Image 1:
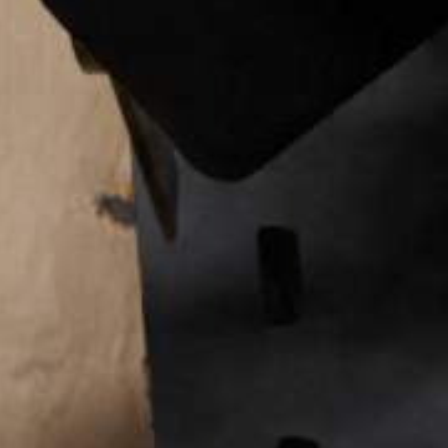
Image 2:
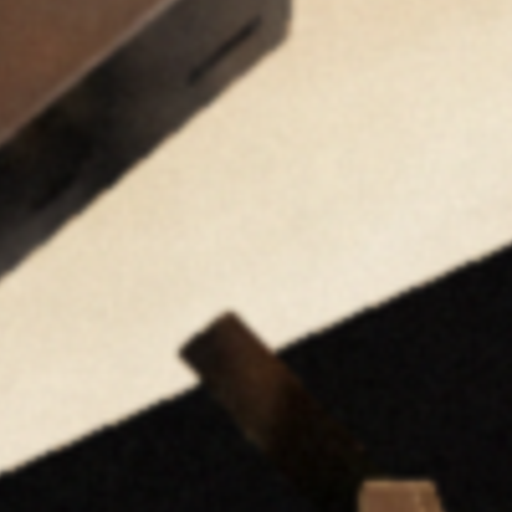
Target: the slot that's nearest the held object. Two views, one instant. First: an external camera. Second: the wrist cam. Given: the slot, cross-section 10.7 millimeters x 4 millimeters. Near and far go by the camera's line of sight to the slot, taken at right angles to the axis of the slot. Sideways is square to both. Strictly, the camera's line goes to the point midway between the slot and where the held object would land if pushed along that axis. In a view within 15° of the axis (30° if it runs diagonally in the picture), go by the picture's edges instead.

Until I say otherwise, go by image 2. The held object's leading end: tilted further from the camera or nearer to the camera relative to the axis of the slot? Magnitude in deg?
Further, 4°
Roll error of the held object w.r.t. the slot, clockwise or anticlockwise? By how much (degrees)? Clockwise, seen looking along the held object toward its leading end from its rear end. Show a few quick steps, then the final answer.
Across its leading end, its midline runs from (173, 350) to (229, 305)
Matched to the slot, that would run from (173, 351) to (229, 303)
So it's rolled about 6° clockwise
Final answer: Clockwise, 6°
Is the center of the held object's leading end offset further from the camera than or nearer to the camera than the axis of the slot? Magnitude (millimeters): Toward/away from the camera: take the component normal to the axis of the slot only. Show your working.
Image 2: leading end at (201, 327), slot at (69, 180)
Image 1: leading end at (172, 206), slot at (280, 275)
Let g be the gap along the axis, d the offset away from image 2's camera, and s the offset to the right in image 2
s ≈ -0.2 mm
In image 2 it looks 21.0 mm out along the axis: 0.96 g + 0.27 d = 21.0
In image 1 it looks -6.6 mm across the axis (right is positive): -0.99 d - 0.12 s = -6.6
Solving: g = 20.0 mm, d = 6.7 mm
Final answer: Further, 6.7 mm
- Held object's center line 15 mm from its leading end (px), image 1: (149, 130)
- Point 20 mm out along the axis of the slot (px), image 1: (244, 187)
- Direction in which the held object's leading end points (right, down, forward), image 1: [0.13, 0.40, 0.91]
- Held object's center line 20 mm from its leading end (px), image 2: (329, 465)
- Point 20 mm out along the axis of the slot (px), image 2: (196, 319)
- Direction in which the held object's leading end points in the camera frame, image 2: [-0.66, -0.71, 0.24]
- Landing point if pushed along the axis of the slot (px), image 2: (79, 193)
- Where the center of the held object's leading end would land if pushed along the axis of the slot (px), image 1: (213, 292)
